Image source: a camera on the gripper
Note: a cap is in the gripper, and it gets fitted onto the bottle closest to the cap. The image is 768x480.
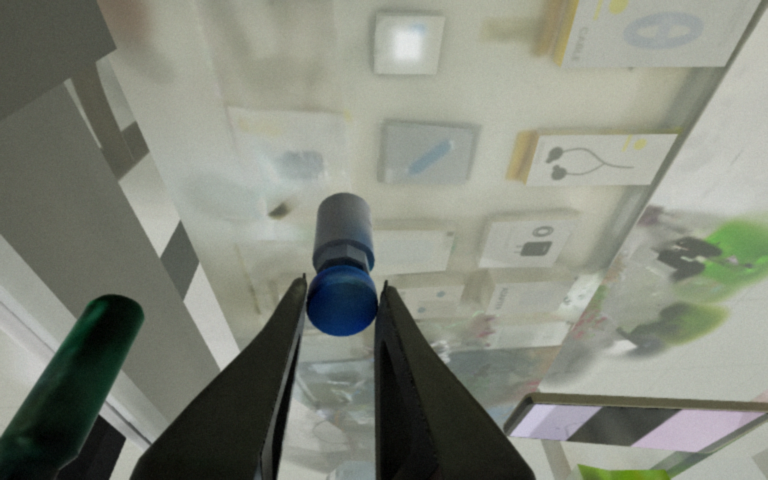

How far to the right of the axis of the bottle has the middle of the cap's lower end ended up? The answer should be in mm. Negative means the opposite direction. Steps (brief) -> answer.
Leading end at (342, 294), bottle at (343, 275)
Gap along the axis ≈ 7.0 mm
Pushed straight on, it lands at (342, 280)
Its miss has a component of 0.8 px left
Scale that way ≈ 2.57 px/mm
Offset = 0.8 / 2.57 = 0.3 mm
Answer: -0.3
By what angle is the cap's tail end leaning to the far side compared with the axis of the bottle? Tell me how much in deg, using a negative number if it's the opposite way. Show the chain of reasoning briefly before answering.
Leading end at (342, 294)
10 mm back along its center line: (342, 310)
If it were straight, that would be at (341, 316)
The difference has a component of 4.4 px to the near side
At about 1.71 px/mm, that's 4.4 / 1.71 = 2.6 mm
Its tail end leans asin(2.6 / 10) = 15° that way, so its leading end points to the far side
Answer: -15
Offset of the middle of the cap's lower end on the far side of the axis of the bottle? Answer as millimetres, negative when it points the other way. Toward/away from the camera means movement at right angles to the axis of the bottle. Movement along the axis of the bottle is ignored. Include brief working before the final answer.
Leading end at (342, 294), bottle at (343, 275)
Gap along the axis ≈ 7.0 mm
Pushed straight on, it lands at (342, 280)
Its miss has a component of 5.6 px to the far side
Scale that way ≈ 1.73 px/mm
Offset = 5.6 / 1.73 = 3.2 mm
Answer: 3.2
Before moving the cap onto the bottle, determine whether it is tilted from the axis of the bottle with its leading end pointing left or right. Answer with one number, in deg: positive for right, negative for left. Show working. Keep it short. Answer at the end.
Leading end at (342, 294)
10 mm back along its center line: (342, 310)
If it were straight, that would be at (341, 316)
The difference has a component of 0.7 px right
At about 2.8 px/mm, that's 0.7 / 2.8 = 0.2 mm
Its tail end leans asin(0.2 / 10) = 1° that way, so its leading end points left
Answer: -1
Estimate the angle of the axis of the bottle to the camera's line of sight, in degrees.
47°
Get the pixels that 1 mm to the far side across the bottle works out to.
1.8
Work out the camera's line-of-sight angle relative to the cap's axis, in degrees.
35°
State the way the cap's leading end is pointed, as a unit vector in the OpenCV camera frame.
[-0.11, -0.45, 0.88]
